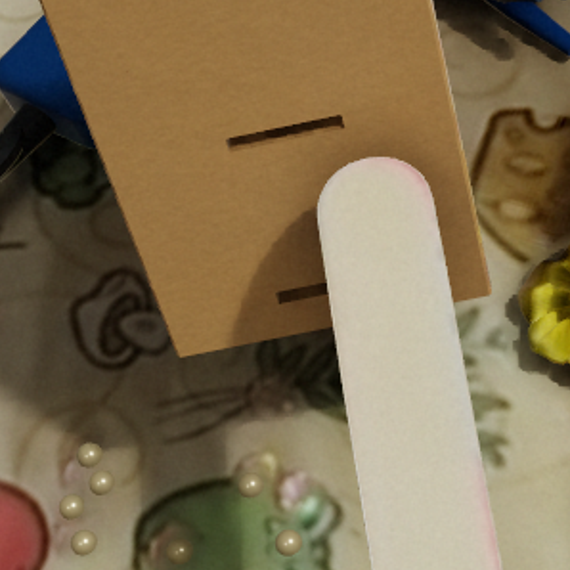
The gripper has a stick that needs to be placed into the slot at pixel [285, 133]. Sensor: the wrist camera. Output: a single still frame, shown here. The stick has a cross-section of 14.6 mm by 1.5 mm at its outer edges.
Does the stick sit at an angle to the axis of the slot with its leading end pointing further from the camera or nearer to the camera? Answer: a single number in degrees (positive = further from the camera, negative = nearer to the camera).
-26
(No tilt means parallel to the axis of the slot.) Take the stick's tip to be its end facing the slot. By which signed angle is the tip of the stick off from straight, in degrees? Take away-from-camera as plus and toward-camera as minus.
-26°
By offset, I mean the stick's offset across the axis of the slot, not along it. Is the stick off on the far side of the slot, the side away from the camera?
Yes
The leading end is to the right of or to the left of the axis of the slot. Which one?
Right
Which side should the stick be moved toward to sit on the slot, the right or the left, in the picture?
left
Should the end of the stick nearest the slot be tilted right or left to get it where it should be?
right
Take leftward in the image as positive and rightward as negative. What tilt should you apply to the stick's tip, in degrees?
-4°
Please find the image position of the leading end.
(367, 160)
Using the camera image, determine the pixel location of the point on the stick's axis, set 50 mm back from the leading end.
(431, 546)
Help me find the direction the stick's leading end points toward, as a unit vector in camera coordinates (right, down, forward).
[-0.15, -0.89, 0.43]
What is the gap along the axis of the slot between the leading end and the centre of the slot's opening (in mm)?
6.0 mm
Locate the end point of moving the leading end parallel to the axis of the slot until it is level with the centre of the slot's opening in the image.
(364, 133)
